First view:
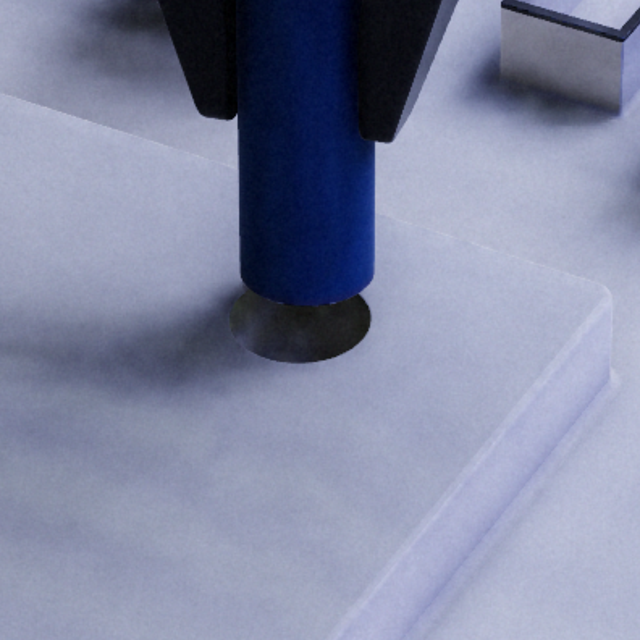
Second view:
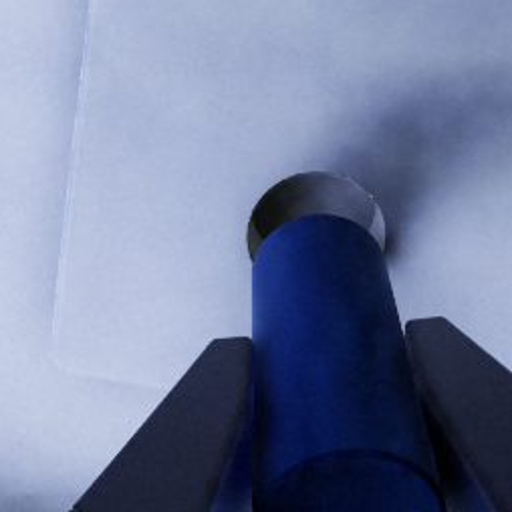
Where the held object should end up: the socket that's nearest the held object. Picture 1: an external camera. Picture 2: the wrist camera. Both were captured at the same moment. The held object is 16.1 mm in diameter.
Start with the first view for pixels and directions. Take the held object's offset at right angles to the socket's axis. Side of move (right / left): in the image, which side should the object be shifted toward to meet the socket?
Left
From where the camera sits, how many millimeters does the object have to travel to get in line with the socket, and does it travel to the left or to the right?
1.0 mm, to the left
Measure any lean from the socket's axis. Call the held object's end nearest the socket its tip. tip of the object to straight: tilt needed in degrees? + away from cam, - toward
+6°
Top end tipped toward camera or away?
away
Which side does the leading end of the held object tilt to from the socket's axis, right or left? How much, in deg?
left, 1°
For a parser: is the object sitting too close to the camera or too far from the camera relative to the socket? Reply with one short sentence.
It is too far from the camera.
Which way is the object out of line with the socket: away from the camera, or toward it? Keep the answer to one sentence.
It is out of line away from the camera.
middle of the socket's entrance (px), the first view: (300, 318)
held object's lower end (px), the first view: (307, 273)
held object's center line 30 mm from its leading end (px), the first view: (306, 51)
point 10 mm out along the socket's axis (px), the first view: (298, 251)
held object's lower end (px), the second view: (318, 273)
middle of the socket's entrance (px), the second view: (316, 237)
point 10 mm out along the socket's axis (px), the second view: (318, 264)
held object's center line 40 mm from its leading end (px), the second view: (342, 466)
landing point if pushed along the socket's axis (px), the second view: (317, 261)
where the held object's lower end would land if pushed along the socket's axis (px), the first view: (307, 302)
